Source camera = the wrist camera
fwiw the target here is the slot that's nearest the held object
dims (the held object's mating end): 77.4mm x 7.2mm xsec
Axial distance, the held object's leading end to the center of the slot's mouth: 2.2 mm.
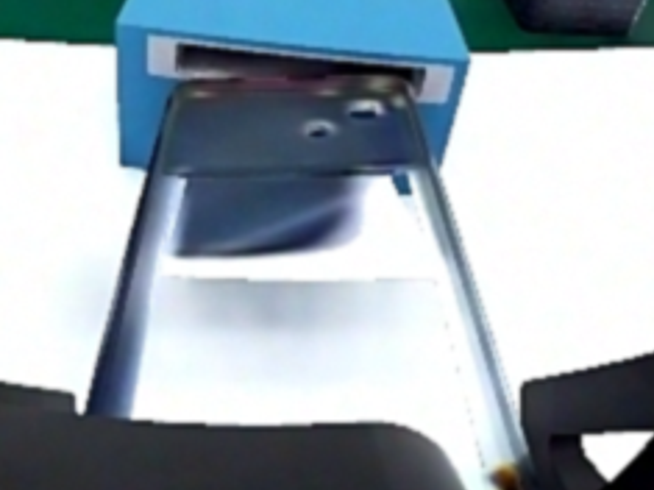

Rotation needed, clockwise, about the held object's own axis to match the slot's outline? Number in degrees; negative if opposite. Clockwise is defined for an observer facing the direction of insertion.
7

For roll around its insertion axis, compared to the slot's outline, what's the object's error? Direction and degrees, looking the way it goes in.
Counterclockwise 7°

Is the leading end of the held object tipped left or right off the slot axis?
left

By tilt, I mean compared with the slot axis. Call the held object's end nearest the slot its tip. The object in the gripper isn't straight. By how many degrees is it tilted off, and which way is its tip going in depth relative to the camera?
5°, tip away from the camera

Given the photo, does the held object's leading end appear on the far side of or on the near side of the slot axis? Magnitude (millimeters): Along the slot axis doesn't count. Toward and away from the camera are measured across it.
4 mm to the far side

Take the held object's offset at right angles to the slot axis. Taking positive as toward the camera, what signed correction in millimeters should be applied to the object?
+4 mm

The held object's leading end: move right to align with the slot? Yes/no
yes

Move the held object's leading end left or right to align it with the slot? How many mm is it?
3 mm right

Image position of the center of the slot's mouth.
(300, 72)

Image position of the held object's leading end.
(290, 86)

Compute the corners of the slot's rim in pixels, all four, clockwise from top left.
(176, 42), (427, 67), (419, 98), (175, 74)

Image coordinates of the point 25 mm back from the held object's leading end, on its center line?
(291, 127)

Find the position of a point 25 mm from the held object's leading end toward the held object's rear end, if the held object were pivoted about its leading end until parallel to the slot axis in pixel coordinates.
(289, 132)

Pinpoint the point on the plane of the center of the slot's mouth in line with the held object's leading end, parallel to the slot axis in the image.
(290, 82)
